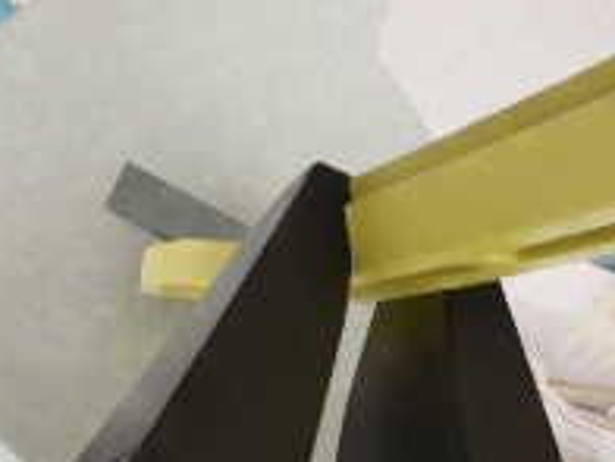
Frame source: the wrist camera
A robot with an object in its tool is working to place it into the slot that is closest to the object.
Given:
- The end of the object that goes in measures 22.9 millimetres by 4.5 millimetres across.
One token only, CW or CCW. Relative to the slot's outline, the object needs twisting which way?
CW
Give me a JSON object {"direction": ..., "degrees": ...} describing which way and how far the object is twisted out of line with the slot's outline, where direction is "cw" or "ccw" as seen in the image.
{"direction": "ccw", "degrees": 18}
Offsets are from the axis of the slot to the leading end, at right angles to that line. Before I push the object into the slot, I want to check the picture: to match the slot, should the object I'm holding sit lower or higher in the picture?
higher
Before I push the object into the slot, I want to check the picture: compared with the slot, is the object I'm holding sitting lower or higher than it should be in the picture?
lower
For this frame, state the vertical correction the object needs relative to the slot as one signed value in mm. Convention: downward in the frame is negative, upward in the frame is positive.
+7.1 mm
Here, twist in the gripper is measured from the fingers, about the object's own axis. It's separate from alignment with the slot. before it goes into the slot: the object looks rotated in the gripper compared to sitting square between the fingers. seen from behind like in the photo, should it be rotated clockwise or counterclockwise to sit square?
clockwise
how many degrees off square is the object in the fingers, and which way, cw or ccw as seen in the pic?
14° ccw
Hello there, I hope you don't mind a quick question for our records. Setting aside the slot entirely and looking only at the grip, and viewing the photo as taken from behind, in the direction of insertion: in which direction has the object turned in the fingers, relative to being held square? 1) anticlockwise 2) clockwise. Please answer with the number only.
1
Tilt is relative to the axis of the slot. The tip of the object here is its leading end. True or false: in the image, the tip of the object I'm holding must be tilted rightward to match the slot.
False
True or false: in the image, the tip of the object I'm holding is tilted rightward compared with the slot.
True
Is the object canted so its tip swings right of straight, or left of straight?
Right
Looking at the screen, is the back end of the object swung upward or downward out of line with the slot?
downward
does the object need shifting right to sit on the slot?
no
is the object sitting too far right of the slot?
yes
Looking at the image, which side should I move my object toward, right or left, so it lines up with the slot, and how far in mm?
Left, 1.7 mm
